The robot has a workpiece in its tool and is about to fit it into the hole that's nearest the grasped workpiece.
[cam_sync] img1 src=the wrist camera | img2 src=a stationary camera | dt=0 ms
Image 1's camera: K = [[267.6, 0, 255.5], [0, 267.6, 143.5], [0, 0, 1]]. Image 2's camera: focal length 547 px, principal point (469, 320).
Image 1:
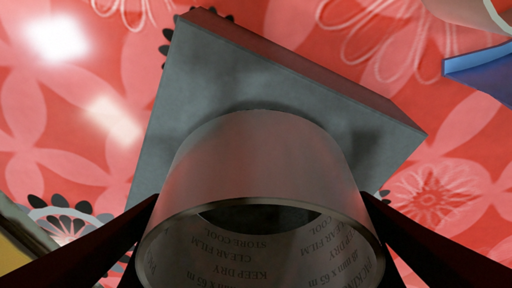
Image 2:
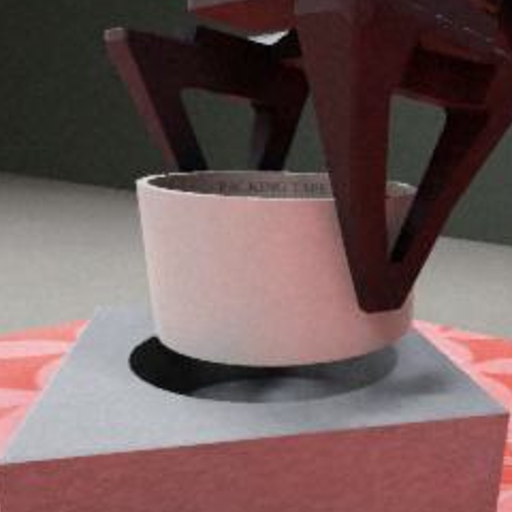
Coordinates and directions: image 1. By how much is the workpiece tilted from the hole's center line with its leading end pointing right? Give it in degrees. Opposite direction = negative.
0
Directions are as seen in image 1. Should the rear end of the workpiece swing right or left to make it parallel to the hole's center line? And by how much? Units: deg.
0°
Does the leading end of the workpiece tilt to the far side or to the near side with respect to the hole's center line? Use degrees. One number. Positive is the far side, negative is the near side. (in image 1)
-5
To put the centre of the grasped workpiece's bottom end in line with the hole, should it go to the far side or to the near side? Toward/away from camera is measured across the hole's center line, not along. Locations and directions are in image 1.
Far side
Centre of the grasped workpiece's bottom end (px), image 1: (259, 185)
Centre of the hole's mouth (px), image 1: (259, 182)
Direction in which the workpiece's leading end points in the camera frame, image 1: [0.01, -0.59, 0.81]
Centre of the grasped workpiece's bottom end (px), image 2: (293, 317)
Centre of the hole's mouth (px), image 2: (274, 350)
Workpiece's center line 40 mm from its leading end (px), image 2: (287, 199)
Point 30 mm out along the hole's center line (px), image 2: (275, 263)
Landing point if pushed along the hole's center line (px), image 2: (292, 347)
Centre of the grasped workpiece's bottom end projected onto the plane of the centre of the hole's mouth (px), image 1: (259, 171)
